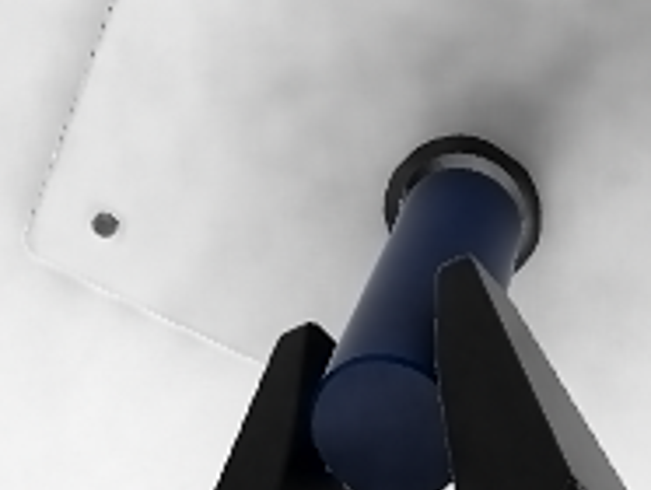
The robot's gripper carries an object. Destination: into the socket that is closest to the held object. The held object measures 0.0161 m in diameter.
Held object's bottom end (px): (462, 223)
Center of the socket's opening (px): (462, 214)
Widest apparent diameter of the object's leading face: 123 px
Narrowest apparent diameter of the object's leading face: 111 px
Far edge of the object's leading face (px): (447, 277)
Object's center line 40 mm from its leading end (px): (404, 382)
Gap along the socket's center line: 2.5 mm
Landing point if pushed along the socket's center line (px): (464, 216)
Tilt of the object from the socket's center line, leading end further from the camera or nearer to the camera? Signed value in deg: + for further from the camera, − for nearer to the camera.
-2
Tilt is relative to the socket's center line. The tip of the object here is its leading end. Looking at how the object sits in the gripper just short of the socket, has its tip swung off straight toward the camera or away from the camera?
Its tip has swung 2° toward the camera.
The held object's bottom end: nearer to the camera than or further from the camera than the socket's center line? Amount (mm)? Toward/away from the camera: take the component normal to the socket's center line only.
Further, 0.2 mm
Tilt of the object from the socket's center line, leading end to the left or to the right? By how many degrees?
Right, 2°
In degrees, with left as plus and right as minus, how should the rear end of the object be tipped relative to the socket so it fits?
-2°
